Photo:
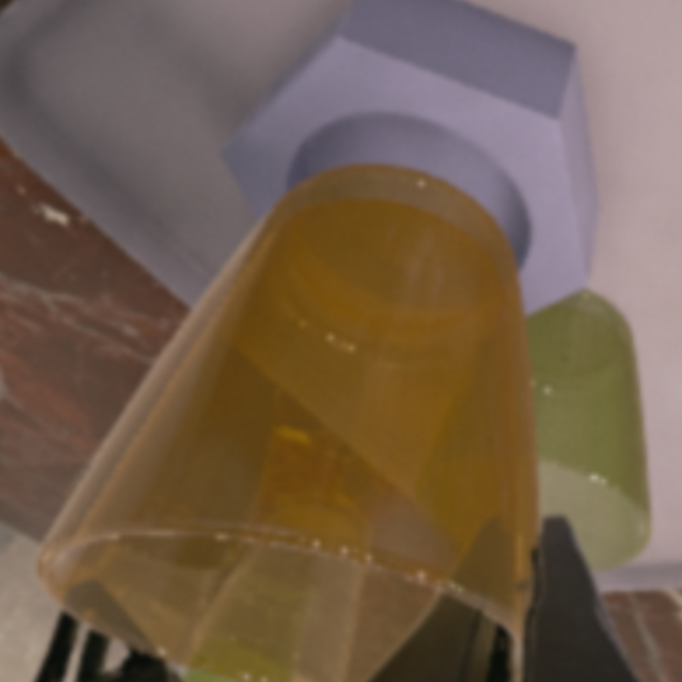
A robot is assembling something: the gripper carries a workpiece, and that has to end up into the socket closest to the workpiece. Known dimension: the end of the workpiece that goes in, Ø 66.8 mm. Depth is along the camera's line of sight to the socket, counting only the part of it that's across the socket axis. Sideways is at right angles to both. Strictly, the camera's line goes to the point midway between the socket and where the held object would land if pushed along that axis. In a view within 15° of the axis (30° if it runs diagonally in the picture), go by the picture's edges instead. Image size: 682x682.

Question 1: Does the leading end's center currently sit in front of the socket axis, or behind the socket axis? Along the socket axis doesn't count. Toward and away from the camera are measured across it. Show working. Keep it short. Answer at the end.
Leading end at [394, 255], socket at [407, 222]
Gap along the axis ≈ 18.9 mm
Pushed straight in, it lands at [414, 208]
Its miss has a component of 15.8 px toward the viewer
Scale that way ≈ 2.68 px/mm
Offset = 15.8 / 2.68 = 5.9 mm
=> In front
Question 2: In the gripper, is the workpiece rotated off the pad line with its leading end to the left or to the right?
Right
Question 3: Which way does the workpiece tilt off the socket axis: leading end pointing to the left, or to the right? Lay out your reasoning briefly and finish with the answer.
Leading end at [394, 255]
50 mm back along its center line: [350, 424]
If it were straight, that would be at [327, 418]
The difference has a component of 23.8 px to the right
At about 4.88 px/mm, that's 23.8 / 4.88 = 4.9 mm
Its back end leans asin(4.9 / 50) = 6° that way, so its leading end points to the left
=> Left
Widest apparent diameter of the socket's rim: 255 px
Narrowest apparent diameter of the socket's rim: 183 px
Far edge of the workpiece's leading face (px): [366, 323]
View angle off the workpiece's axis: 46°
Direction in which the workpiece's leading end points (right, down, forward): [0.10, -0.75, 0.65]
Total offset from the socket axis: 5.9 mm
